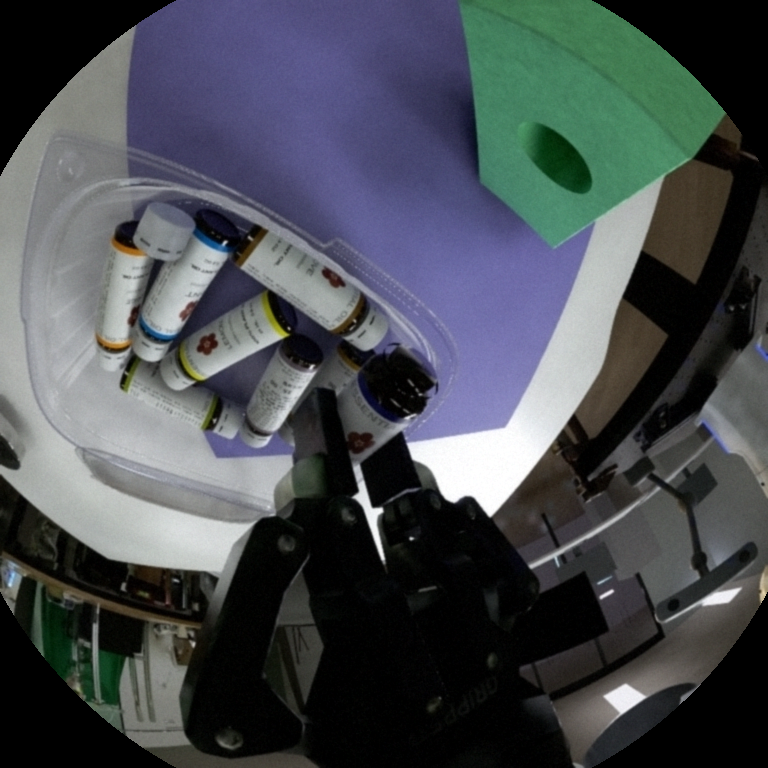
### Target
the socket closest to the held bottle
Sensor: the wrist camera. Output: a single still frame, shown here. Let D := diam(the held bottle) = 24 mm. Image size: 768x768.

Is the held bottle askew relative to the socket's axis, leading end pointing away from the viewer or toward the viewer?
Toward

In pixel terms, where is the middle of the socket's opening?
[554, 158]

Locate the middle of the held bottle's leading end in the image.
[416, 364]

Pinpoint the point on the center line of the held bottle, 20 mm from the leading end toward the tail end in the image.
[378, 402]

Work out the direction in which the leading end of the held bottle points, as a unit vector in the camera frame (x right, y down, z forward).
[0.57, -0.59, -0.57]

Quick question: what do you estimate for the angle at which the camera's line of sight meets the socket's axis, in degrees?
61

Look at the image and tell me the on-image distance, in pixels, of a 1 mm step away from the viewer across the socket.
1.6

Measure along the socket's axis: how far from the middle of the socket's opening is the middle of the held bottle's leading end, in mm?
71.5 mm

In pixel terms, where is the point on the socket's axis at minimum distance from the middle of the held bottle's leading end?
[380, 336]

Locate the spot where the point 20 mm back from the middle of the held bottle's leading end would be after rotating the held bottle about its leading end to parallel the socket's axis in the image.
[374, 406]

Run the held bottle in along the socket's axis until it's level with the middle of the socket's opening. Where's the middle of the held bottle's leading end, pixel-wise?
[584, 197]

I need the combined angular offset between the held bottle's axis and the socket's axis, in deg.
11
